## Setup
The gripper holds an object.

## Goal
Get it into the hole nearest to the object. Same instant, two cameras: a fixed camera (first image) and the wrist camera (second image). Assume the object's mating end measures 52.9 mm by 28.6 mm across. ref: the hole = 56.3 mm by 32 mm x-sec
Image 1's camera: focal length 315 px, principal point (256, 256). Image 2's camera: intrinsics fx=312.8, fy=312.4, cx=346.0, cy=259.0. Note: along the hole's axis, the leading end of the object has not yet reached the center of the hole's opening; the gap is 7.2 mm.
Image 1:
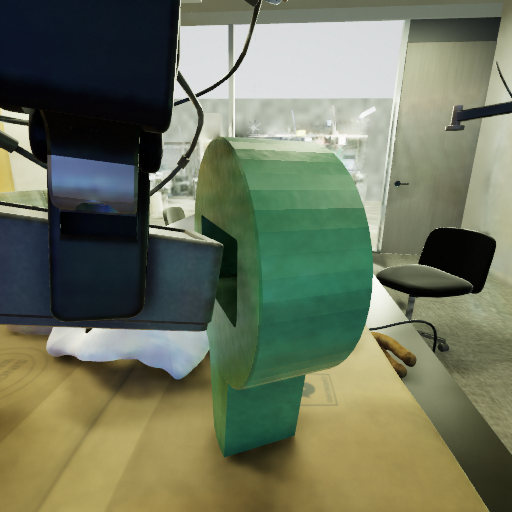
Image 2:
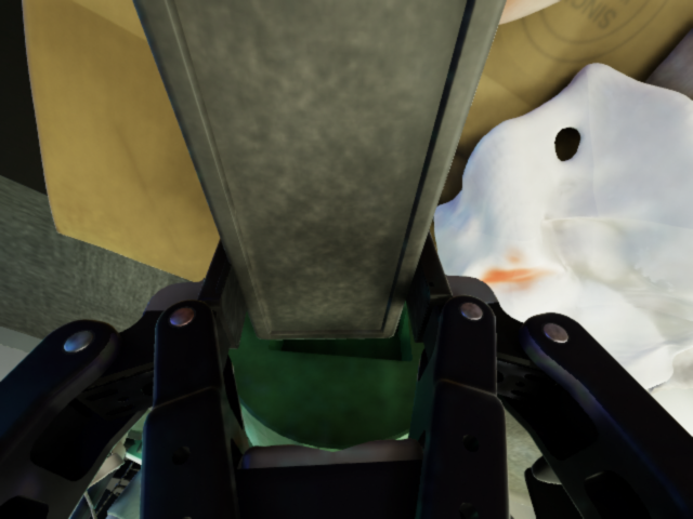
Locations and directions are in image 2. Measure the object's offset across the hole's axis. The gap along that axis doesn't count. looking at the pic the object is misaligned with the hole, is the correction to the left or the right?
to the right
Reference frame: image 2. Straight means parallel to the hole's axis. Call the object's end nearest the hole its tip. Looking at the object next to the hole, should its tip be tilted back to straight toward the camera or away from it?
Its tip should be tilted back toward the camera.
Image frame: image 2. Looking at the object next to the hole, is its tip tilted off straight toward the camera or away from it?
Its tip is tilted off away from the camera.
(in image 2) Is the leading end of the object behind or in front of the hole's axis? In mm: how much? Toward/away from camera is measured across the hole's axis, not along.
1 mm behind
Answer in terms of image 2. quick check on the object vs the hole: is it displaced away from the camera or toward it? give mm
away from the camera, 1 mm
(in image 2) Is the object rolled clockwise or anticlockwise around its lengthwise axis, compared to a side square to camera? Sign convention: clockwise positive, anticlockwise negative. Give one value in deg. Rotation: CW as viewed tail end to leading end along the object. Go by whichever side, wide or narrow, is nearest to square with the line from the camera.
1
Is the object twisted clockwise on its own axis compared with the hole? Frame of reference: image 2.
no
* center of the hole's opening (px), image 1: (216, 263)
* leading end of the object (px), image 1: (202, 272)
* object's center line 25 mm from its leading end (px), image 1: (132, 264)
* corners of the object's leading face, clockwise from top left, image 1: (195, 230), (226, 244), (212, 332), (186, 290)
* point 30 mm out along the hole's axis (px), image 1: (137, 270)
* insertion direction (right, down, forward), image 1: [0.93, -0.07, 0.35]
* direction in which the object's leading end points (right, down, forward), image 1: [0.92, 0.12, 0.38]
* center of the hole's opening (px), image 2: (342, 323)
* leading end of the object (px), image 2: (326, 309)
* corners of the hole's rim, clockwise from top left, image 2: (285, 293), (405, 302), (412, 361), (266, 350)
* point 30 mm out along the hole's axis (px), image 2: (345, 269)
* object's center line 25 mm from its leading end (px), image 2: (325, 271)
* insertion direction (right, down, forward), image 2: [-0.04, 0.79, 0.61]
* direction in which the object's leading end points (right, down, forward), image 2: [-0.04, 0.65, 0.75]
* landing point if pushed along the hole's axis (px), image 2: (326, 321)
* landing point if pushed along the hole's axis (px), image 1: (220, 270)
